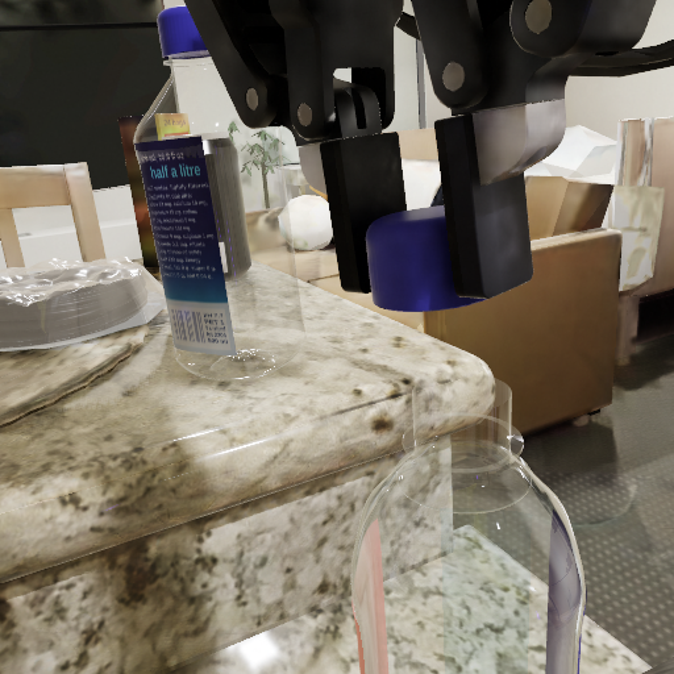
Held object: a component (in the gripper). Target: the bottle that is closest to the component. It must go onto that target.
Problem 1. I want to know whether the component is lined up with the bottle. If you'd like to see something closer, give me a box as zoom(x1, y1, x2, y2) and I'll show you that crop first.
zoom(330, 210, 610, 490)
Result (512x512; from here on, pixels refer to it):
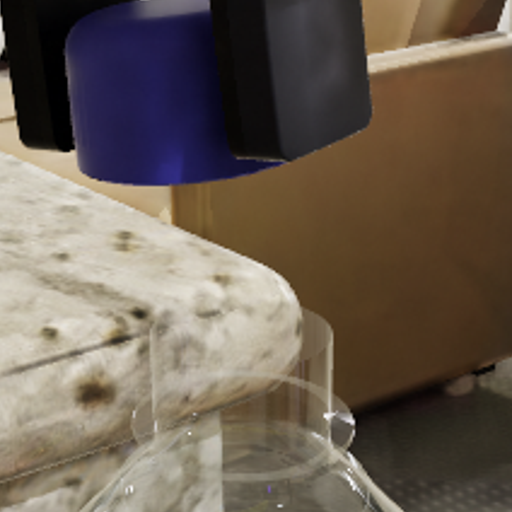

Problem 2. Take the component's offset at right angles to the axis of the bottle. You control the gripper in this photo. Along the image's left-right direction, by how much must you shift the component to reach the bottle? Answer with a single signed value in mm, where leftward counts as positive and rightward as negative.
-5.6 mm

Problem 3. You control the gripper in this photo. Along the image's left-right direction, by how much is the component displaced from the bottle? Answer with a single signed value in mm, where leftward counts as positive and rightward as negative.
+5.6 mm

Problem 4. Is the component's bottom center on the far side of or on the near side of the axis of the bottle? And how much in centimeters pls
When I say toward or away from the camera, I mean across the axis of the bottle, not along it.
near side, 0.22 cm

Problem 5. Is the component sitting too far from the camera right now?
No

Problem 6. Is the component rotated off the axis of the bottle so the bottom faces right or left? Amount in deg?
right, 4°

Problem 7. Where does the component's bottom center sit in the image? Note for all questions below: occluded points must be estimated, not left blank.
[193, 153]

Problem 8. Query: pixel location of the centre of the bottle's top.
[239, 330]

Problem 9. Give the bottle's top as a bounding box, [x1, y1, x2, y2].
[150, 297, 330, 368]

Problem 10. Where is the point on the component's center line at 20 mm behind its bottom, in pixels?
[178, 4]

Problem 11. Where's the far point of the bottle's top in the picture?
[237, 296]

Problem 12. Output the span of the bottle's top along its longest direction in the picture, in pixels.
180 px

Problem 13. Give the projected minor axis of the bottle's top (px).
72 px

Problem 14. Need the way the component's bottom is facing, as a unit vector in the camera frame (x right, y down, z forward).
[0.14, 0.95, 0.29]

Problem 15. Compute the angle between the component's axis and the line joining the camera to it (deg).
76°

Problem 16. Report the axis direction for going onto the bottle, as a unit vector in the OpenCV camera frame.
[0.08, 0.95, 0.32]

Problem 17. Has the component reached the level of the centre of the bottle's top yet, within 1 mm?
no

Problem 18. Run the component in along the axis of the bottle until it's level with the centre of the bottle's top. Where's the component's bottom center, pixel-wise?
[199, 337]

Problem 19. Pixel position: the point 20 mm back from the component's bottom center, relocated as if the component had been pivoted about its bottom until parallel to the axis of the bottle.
[188, 3]
